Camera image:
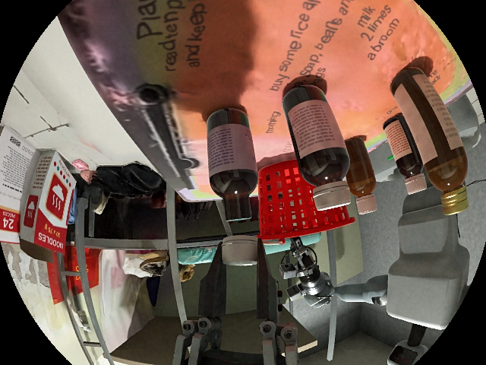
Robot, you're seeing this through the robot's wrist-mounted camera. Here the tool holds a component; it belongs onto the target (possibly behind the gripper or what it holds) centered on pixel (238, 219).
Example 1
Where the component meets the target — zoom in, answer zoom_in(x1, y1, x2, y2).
zoom_in(190, 200, 290, 300)
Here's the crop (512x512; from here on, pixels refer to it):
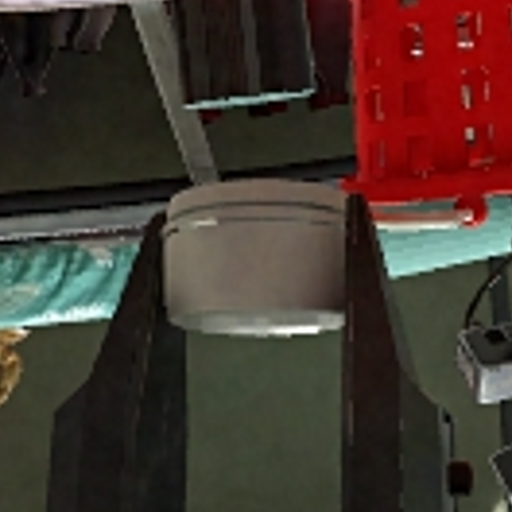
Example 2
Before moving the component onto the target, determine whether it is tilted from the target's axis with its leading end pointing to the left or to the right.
right
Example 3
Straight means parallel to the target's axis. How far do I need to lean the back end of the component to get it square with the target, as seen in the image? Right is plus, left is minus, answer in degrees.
6°
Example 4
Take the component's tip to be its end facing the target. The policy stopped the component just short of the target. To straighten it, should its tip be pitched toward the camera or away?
Its tip should be pitched toward the camera.
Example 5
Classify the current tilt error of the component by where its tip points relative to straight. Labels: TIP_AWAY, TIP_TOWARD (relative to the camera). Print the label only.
TIP_AWAY
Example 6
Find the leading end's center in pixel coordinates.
(261, 204)
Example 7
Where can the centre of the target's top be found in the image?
(249, 100)
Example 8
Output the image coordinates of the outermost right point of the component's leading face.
(355, 202)
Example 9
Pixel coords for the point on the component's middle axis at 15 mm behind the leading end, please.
(262, 298)
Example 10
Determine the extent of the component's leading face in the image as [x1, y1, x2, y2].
[169, 177, 355, 226]
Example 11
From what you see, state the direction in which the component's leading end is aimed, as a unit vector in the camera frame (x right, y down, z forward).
[-0.01, -0.82, 0.57]
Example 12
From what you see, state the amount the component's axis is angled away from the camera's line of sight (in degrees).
74°
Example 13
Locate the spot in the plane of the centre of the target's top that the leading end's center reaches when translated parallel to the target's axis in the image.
(248, 98)
